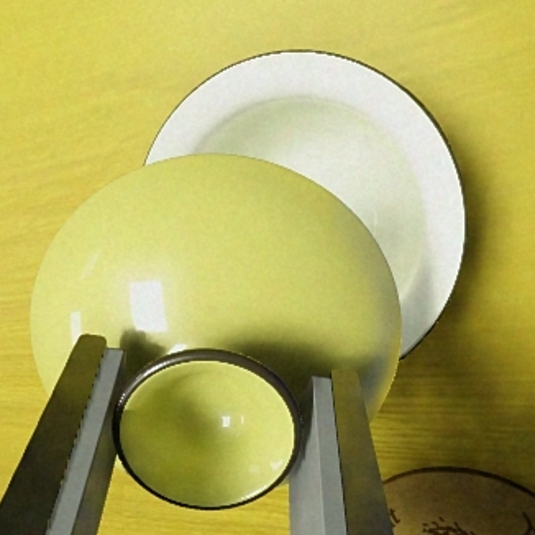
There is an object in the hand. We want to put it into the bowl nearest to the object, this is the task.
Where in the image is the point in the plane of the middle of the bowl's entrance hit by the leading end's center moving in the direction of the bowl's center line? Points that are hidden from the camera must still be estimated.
(271, 293)

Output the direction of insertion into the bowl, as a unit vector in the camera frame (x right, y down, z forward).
[0.35, -0.37, 0.86]

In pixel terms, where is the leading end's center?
(215, 348)

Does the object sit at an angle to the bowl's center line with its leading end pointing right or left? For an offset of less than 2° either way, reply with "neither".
left

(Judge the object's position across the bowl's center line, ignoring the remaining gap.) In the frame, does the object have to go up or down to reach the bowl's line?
It has to go up in the frame.

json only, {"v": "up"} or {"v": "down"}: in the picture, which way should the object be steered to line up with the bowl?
{"v": "up"}

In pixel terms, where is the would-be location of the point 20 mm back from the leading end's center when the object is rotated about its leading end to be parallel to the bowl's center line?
(171, 392)

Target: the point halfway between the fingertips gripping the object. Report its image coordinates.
(213, 392)

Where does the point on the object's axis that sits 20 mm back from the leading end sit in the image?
(210, 397)

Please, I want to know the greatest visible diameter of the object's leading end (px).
368

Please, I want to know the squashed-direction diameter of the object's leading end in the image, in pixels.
336

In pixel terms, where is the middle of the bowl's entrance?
(281, 244)

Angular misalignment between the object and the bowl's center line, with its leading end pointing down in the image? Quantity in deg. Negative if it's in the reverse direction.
-1

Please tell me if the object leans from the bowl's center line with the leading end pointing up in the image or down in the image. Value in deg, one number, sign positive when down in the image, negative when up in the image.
-1

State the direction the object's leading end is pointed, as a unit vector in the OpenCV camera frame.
[0.01, -0.41, 0.91]

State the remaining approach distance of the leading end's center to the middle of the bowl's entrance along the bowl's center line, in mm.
42 mm

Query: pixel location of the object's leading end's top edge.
(212, 153)
